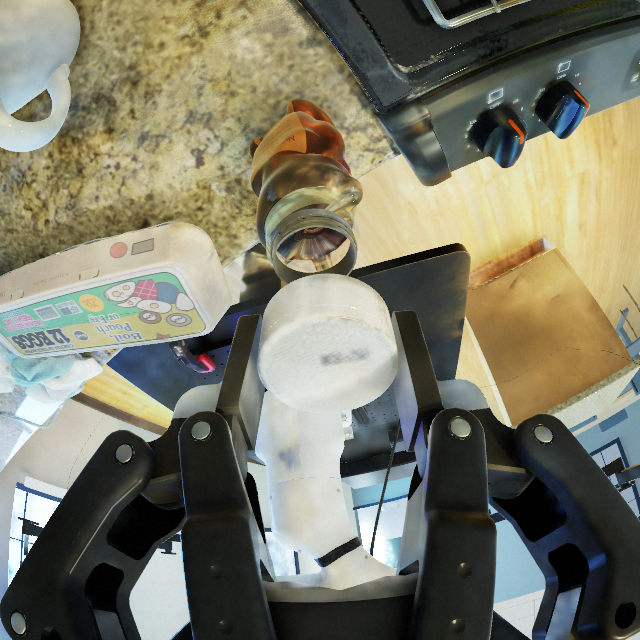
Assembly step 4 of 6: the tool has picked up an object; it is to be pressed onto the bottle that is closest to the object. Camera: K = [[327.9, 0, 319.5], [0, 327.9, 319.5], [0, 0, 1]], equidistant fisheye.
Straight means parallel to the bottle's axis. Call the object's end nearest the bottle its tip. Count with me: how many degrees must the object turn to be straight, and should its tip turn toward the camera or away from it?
13 degrees, toward the camera.
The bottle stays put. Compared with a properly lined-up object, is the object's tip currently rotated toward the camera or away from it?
The tip is rotated 13° away from the camera.
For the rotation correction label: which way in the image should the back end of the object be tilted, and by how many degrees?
Right, 4°
